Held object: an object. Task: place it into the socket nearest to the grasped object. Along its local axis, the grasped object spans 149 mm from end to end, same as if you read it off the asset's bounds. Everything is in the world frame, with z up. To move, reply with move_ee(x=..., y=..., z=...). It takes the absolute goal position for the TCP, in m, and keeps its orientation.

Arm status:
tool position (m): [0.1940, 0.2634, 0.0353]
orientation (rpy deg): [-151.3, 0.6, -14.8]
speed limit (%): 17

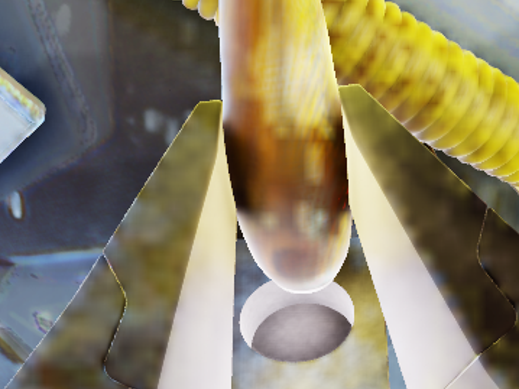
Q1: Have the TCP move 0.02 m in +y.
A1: move_ee(x=0.1940, y=0.2834, z=0.0353)
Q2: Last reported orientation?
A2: [-151.3, 0.6, -14.8]
